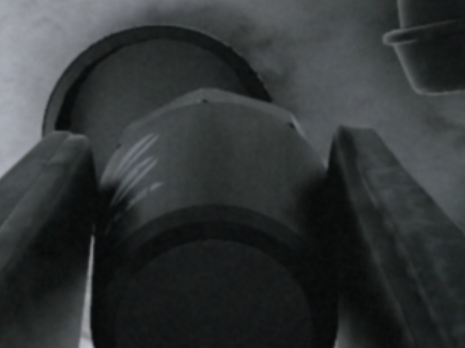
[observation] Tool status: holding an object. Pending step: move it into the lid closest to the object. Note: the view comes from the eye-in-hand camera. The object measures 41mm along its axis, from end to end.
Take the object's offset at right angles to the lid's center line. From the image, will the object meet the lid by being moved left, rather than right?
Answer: Yes
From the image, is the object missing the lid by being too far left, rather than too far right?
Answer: No
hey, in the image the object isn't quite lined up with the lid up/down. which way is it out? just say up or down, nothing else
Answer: down
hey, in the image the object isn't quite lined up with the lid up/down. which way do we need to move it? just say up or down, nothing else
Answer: up
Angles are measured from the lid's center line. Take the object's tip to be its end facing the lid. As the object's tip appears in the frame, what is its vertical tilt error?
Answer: Tip tilted up
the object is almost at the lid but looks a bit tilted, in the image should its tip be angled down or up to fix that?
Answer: its tip should be angled down.
